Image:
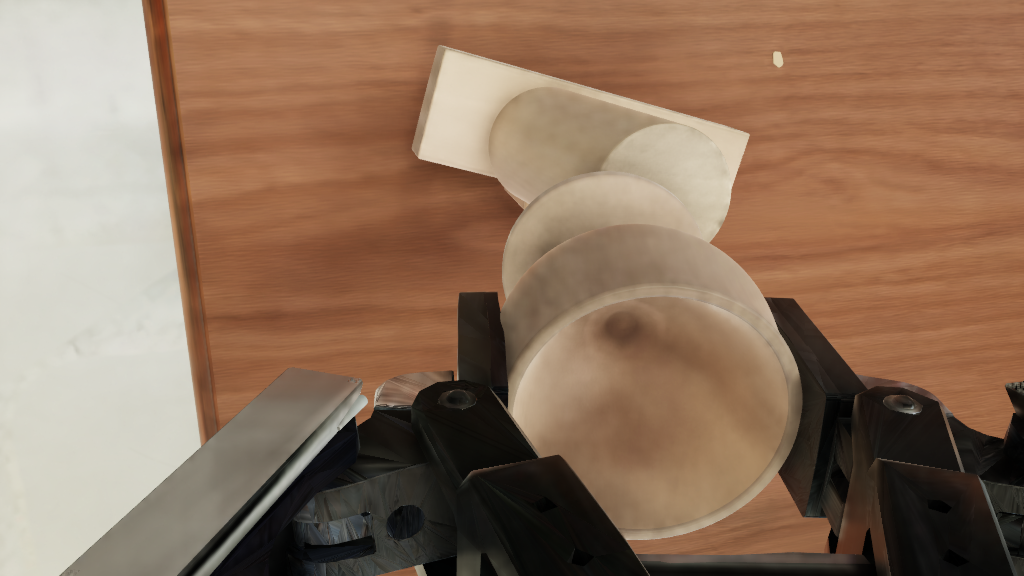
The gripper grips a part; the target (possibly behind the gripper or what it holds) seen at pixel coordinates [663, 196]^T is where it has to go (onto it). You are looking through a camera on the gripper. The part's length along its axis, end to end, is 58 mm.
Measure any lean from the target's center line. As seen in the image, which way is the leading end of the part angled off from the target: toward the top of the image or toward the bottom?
top

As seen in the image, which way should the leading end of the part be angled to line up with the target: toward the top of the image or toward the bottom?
bottom

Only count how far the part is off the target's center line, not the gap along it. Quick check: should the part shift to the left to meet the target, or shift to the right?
It should shift to the right.

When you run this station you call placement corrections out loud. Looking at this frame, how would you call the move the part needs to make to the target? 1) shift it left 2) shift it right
2

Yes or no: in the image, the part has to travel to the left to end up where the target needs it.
No

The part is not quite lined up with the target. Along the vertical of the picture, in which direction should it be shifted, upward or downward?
Upward

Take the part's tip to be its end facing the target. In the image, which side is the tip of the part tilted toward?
Right

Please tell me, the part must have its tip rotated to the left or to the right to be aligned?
To the left.

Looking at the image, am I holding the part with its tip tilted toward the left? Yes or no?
No
